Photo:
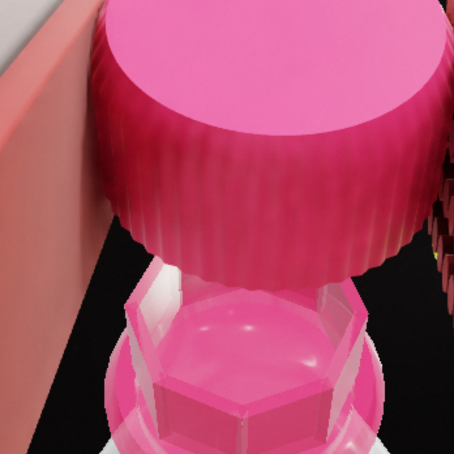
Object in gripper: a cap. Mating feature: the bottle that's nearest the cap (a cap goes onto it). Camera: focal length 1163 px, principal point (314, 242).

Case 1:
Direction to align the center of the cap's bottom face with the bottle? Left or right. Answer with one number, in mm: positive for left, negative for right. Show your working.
Leading end at (271, 160), bottle at (247, 309)
Gap along the axis ≈ 21.0 mm
Pushed straight on, it lands at (266, 289)
Its miss has a component of 18.7 px right
Scale that way ≈ 9.64 px/mm
Offset = 18.7 / 9.64 = 1.9 mm
Answer: 1.9
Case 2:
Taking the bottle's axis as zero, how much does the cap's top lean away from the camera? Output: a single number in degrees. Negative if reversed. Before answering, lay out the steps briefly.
Leading end at (271, 160)
10 mm back along its center line: (274, 75)
If it were straight, that would be at (274, 82)
The difference has a component of 7.6 px away from the camera
At about 8.72 px/mm, that's 7.6 / 8.72 = 0.9 mm
Its top leans asin(0.9 / 10) = 5° that way, so its leading end points towards the camera
Answer: 5
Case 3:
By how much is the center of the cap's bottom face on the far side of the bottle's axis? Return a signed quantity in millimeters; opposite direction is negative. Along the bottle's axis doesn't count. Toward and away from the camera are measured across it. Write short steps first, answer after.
Leading end at (271, 160), bottle at (247, 309)
Gap along the axis ≈ 21.0 mm
Pushed straight on, it lands at (266, 289)
Its miss has a component of 20.5 px away from the camera
Scale that way ≈ 8.07 px/mm
Offset = 20.5 / 8.07 = 2.5 mm
Answer: 2.5
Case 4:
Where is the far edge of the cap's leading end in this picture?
(273, 50)
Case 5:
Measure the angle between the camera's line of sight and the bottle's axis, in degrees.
33
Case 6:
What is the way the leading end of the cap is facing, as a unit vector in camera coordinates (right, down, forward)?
[-0.06, 0.66, 0.75]
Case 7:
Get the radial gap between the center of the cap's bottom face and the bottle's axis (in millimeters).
3.2
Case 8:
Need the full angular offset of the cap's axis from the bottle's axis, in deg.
5
